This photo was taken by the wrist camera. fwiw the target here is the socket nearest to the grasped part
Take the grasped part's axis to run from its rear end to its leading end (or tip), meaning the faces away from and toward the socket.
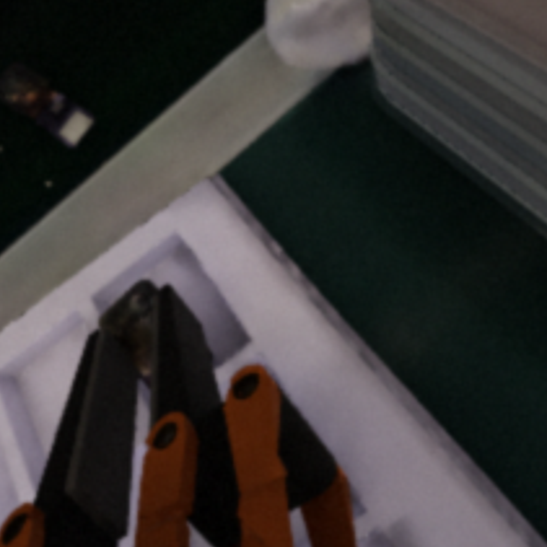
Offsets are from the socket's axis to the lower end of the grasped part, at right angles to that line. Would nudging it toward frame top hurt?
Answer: No
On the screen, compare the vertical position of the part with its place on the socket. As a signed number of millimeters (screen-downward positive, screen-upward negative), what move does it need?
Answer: -9 mm
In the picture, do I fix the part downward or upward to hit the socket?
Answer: Fix it upward in the picture.
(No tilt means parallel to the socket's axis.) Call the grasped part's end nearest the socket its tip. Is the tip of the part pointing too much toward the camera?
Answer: No
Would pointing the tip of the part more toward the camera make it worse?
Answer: No
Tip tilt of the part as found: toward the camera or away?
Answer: As found, the tip is tilted 14° away from the camera.
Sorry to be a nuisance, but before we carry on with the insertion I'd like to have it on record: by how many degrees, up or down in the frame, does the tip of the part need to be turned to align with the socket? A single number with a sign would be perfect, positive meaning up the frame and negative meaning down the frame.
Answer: -16°
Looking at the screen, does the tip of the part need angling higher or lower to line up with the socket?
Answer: Lower
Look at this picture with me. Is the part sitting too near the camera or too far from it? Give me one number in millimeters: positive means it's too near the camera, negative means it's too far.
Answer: +4 mm
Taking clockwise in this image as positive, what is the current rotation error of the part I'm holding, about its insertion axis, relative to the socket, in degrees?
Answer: -4°
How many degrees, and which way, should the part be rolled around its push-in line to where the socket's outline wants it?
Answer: 4° clockwise.
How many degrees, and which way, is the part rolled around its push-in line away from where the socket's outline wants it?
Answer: 4° counterclockwise.
